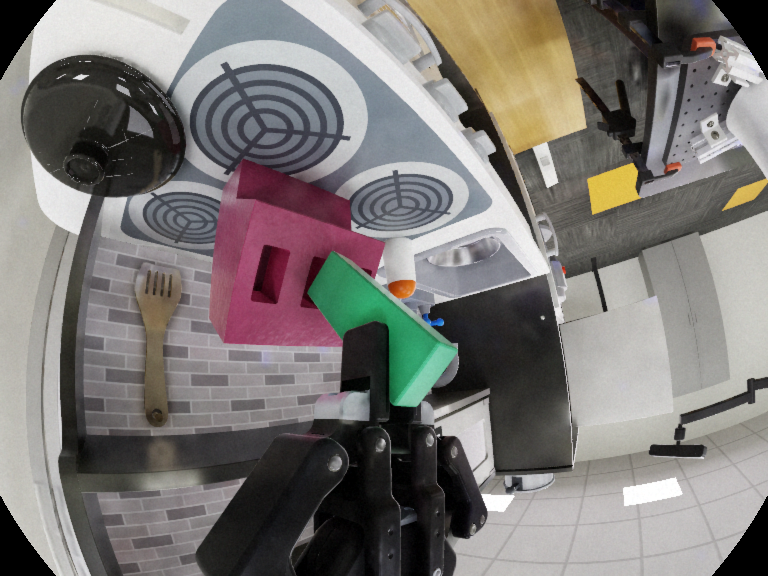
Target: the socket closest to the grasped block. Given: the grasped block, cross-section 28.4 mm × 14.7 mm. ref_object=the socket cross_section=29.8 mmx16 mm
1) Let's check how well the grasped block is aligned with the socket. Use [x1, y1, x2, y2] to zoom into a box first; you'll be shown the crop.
[290, 160, 530, 400]
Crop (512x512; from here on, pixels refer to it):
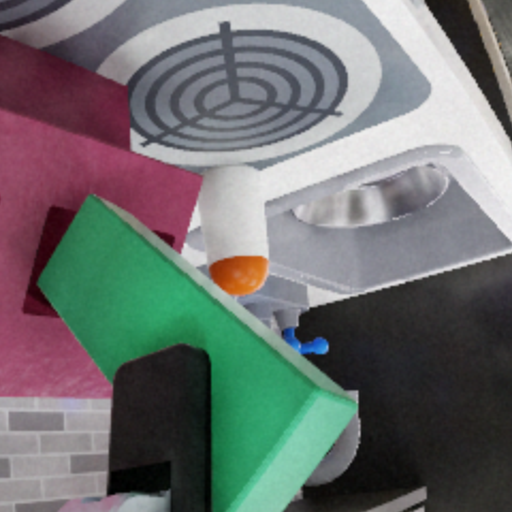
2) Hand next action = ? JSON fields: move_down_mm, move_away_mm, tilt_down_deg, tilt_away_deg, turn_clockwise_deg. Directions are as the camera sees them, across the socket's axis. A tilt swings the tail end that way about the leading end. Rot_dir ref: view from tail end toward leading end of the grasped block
{"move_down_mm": 6.6, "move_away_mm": -1.8, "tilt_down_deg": -13, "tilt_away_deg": 5, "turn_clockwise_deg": -11}
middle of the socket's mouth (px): (59, 264)
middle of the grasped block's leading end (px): (82, 247)
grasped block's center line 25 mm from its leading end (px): (122, 290)
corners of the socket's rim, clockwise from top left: (49, 204), (97, 216), (69, 319), (21, 313)
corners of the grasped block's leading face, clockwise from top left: (88, 190), (130, 212), (76, 300), (33, 282)
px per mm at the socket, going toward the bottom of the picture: 3.7
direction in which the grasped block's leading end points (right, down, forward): [-0.52, -0.43, 0.73]
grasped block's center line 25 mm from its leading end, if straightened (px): (139, 272)
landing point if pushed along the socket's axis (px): (74, 244)
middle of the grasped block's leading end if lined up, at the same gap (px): (66, 267)
